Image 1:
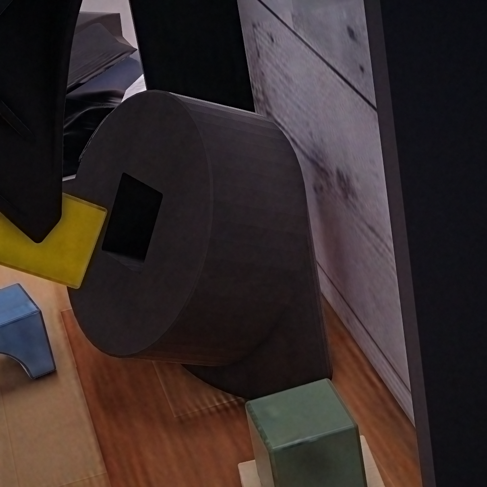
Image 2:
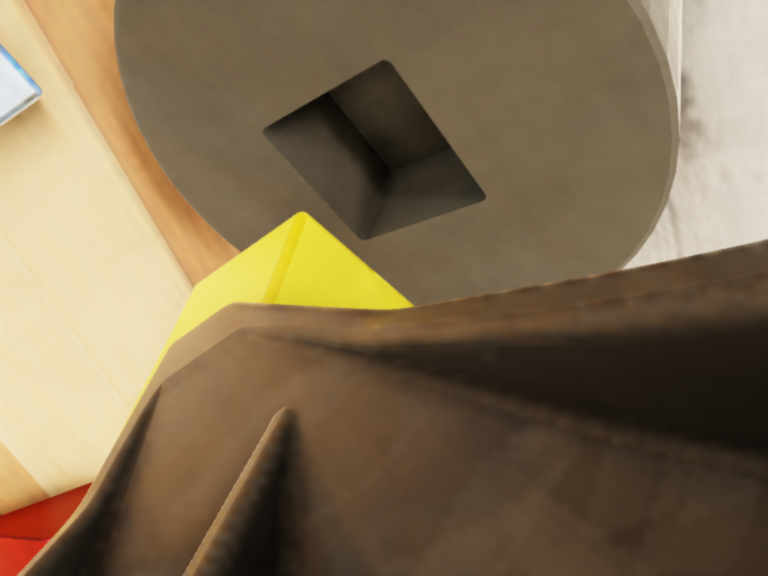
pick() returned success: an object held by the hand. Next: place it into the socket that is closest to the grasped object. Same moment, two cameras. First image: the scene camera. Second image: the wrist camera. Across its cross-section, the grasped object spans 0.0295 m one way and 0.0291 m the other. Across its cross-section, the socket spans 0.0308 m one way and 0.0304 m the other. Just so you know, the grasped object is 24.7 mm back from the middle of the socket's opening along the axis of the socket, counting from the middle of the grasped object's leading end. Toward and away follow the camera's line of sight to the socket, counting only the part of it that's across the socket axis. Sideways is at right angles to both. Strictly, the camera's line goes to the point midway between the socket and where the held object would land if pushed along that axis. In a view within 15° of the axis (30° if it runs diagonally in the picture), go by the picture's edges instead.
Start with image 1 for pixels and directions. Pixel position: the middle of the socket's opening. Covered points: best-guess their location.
(131, 222)
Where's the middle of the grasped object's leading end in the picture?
(73, 241)
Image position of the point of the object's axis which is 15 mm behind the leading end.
(38, 229)
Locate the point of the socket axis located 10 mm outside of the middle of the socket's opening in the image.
(108, 218)
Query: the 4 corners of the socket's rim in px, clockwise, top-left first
(122, 171), (163, 194), (140, 275), (100, 249)
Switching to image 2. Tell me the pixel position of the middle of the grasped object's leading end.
(311, 300)
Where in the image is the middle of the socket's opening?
(372, 164)
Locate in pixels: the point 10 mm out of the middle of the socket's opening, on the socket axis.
(354, 202)
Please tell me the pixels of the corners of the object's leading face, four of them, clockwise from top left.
(194, 283), (303, 205), (432, 317), (316, 370)
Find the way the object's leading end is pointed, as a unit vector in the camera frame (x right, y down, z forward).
[0.16, -0.73, 0.67]
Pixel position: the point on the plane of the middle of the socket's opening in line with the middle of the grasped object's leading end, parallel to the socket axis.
(358, 201)
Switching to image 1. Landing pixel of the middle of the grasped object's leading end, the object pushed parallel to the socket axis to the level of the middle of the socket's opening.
(132, 250)
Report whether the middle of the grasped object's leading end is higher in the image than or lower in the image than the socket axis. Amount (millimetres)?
10 mm lower
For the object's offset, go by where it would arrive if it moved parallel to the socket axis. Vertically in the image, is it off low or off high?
Low
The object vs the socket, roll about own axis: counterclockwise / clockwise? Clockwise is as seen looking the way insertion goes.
counterclockwise
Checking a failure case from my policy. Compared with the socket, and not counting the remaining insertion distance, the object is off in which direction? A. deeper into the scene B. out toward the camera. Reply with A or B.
B
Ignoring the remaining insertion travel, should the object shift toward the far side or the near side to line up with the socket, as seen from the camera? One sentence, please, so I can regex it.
It should shift toward the far side.
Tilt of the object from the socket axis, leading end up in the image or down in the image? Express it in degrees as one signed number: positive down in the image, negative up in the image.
9
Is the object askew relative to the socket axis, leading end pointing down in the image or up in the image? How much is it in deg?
9° down
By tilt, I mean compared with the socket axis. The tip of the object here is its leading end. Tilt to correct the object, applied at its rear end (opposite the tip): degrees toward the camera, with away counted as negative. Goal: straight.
-3°
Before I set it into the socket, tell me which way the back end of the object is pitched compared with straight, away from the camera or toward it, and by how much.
Toward the camera by 3°
